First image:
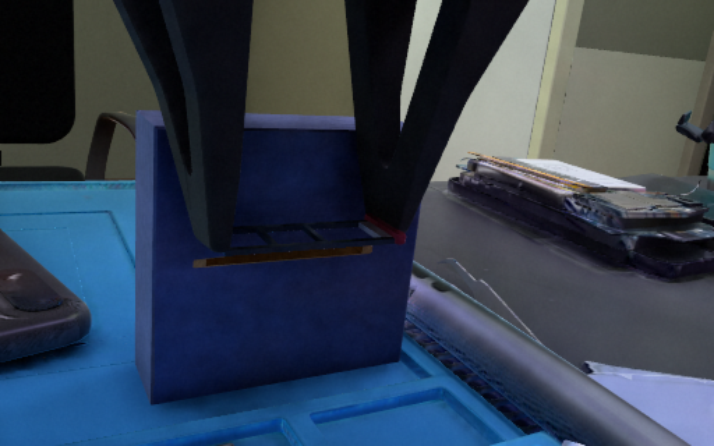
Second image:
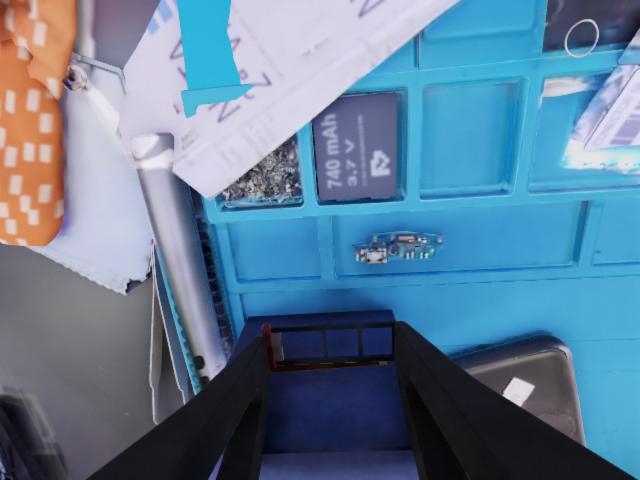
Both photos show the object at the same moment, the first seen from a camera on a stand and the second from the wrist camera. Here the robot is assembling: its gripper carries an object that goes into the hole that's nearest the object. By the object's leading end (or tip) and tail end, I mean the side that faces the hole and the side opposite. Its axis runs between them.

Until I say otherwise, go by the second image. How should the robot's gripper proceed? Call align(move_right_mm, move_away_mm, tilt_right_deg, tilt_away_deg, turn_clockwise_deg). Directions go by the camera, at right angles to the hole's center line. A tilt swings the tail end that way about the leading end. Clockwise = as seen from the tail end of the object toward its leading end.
align(-3.3, 12.1, 0, 0, 0)
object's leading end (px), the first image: (293, 221)
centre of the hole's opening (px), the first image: (289, 252)
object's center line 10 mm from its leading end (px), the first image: (311, 235)
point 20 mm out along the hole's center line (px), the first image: (322, 283)
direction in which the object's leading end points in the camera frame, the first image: [-0.46, -0.31, 0.83]
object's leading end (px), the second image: (331, 366)
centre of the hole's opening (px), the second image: (322, 367)
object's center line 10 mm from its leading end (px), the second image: (329, 340)
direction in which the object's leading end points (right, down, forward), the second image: [0.07, 0.95, 0.31]
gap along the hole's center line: 10.7 mm
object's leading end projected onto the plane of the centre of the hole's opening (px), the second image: (334, 392)
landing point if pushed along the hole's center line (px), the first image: (276, 208)
